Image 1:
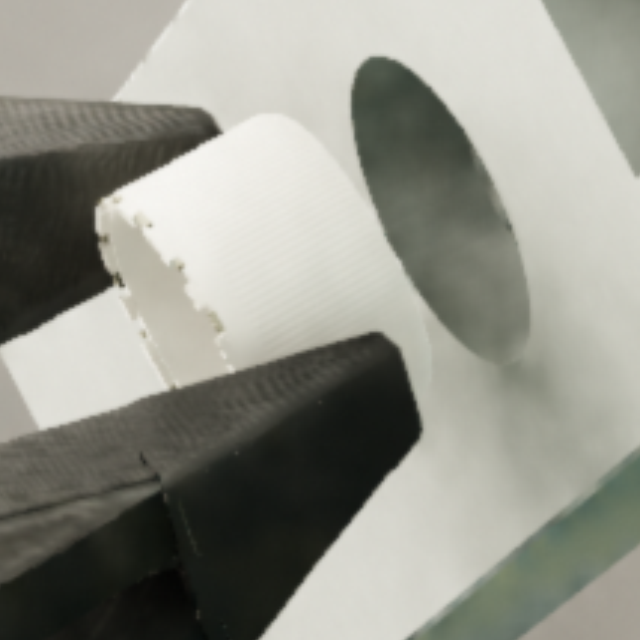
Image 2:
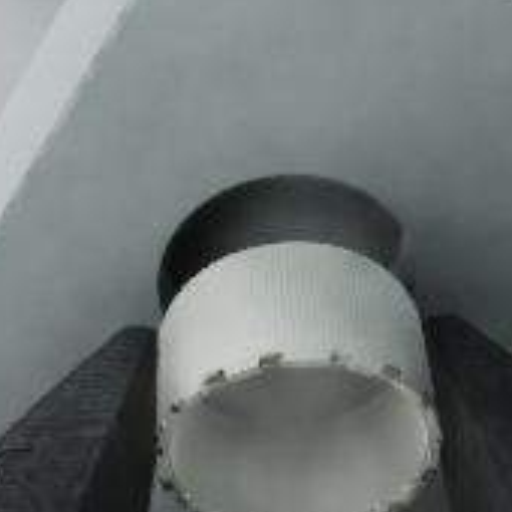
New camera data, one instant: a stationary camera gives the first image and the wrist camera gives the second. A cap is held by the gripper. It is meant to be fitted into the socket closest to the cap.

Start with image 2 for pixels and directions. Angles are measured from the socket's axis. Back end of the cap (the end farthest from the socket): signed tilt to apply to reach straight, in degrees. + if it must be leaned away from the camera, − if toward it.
-7°
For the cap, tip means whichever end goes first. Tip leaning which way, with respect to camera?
Toward the camera.
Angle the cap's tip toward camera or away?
away
